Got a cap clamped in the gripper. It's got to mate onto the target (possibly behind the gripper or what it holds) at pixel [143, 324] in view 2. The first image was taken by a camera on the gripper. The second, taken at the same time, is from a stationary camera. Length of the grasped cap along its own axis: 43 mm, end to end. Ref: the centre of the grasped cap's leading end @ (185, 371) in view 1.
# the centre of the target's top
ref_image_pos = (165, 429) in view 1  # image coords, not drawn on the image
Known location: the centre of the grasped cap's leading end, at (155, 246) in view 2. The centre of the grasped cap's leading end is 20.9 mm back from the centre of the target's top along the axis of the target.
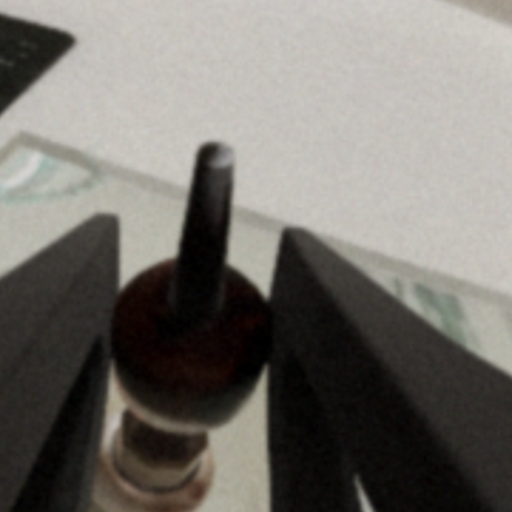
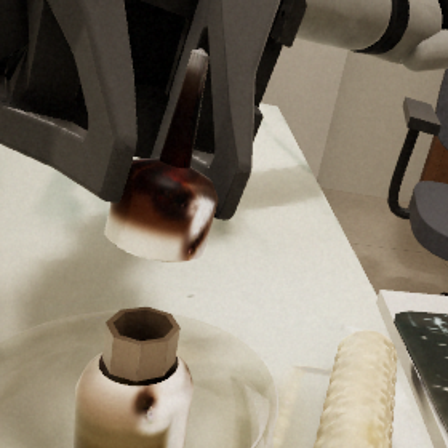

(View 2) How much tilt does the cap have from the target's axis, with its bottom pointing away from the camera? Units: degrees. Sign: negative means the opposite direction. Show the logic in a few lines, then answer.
If it were straight, the cap would be seen about 63° from end-on
It's seen about 70° from end-on
Its rear end leans 70 - 63 = 7° farther from the camera, so its bottom points closer to the camera
Answer: -7
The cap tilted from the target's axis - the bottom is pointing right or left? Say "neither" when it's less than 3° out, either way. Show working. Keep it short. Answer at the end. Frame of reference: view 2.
Bottom at (155, 246)
30 mm back along its center line: (187, 113)
If it were straight, that would be at (172, 113)
The difference has a component of 14.7 px right
At about 5.39 px/mm, that's 14.7 / 5.39 = 2.7 mm
Its rear end leans asin(2.7 / 30) = 5° that way, so its bottom points left
Answer: Left
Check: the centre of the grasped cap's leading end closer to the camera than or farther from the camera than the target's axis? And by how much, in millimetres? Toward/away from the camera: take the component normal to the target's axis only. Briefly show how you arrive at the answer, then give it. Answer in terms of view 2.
View 2: bottom at (155, 246), target at (143, 324)
View 1: bottom at (185, 371), target at (165, 429)
Let g be the gap along the axis, d the offset away from view 2's camera, and s the offset to the right in view 2
s ≈ 0.3 mm
In view 2 it looks 17.3 mm out along the axis: 0.82 g + 0.57 d = 17.3
In view 1 it looks 8.9 mm out along the axis: 0.44 g - 0.9 d - 0.02 s = 8.9
Solving: g = 20.9 mm, d = 0.3 mm
Answer: Farther, 0.3 mm
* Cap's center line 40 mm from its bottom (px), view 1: (213, 172)
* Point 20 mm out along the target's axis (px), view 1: (186, 373)
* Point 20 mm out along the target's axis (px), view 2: (153, 249)
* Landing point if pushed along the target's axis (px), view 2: (145, 324)
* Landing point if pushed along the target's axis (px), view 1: (163, 429)
